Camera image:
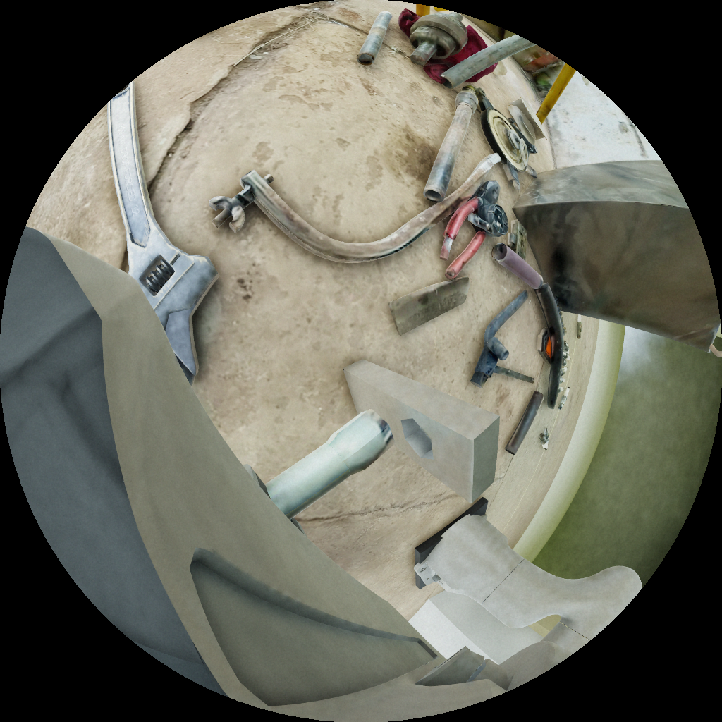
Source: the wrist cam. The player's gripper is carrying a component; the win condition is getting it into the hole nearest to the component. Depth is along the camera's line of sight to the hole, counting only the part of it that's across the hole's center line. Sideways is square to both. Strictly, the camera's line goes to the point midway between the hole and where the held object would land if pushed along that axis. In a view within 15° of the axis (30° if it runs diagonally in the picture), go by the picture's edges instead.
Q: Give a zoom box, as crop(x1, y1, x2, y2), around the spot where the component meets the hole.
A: crop(170, 270, 470, 570)
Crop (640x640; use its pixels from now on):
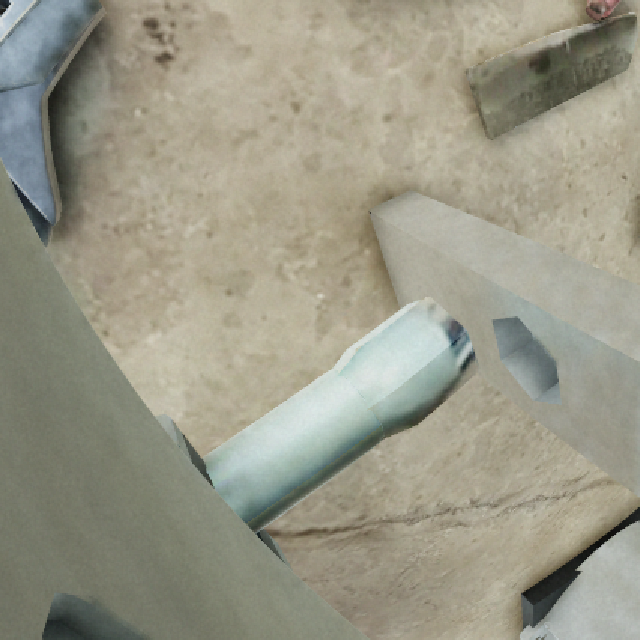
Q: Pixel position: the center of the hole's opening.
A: [525, 361]
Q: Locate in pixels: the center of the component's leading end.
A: [444, 334]
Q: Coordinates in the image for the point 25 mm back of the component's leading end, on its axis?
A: [371, 391]
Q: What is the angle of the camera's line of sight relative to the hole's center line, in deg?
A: 66 deg
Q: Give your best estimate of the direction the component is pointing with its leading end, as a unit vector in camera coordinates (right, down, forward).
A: [0.75, -0.46, 0.48]
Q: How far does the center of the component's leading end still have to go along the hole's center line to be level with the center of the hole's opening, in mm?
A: 16 mm
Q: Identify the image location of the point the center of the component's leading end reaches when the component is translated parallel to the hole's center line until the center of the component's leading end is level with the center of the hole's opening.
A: [491, 307]
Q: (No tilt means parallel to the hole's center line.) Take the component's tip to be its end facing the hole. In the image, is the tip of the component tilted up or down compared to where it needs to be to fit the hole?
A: up
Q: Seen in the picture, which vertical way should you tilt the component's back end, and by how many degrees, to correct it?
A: Up, 9°
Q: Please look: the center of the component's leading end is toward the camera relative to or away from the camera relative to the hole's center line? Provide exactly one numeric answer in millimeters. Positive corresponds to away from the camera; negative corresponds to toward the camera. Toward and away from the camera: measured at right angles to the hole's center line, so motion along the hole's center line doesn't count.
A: 0
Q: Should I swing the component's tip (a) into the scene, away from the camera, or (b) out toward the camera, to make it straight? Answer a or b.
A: b
